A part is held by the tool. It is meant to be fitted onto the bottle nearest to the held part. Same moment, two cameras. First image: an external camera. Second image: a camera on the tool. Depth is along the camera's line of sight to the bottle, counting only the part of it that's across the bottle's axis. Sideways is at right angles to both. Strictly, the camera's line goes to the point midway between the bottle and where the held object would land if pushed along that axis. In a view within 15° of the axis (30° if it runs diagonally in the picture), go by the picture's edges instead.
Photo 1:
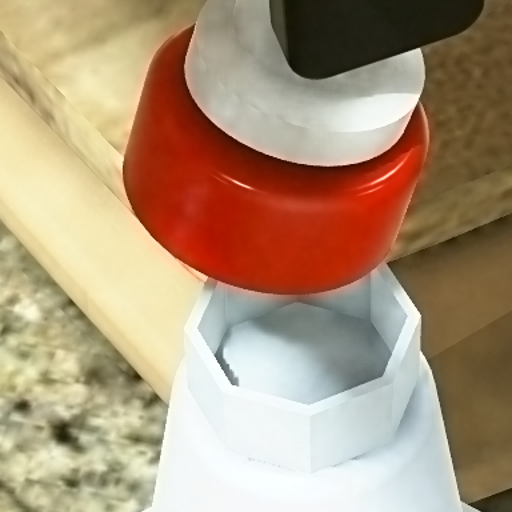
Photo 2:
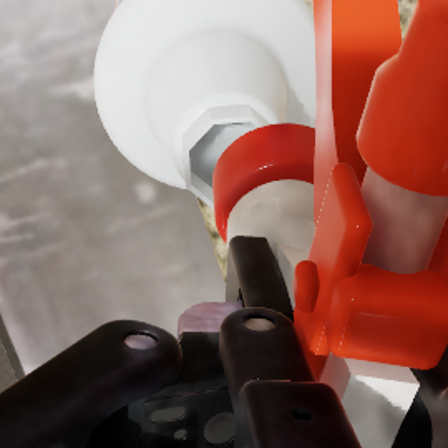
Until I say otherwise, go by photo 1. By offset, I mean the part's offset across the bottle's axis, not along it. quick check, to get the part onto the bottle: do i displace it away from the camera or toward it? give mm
toward the camera, 9.0 mm

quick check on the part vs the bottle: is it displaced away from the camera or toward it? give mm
away from the camera, 9.0 mm

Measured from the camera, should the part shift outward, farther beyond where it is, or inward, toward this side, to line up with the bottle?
Inward

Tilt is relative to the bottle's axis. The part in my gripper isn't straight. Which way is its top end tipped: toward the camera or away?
Away from the camera.

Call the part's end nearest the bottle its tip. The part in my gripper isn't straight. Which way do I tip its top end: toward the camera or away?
Toward the camera.

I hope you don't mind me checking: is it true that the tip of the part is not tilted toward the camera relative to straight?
No

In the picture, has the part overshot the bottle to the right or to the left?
It has overshot to the left.

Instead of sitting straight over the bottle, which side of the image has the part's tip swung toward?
Left

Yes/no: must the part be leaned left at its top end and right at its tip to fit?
yes

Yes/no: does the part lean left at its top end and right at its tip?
no
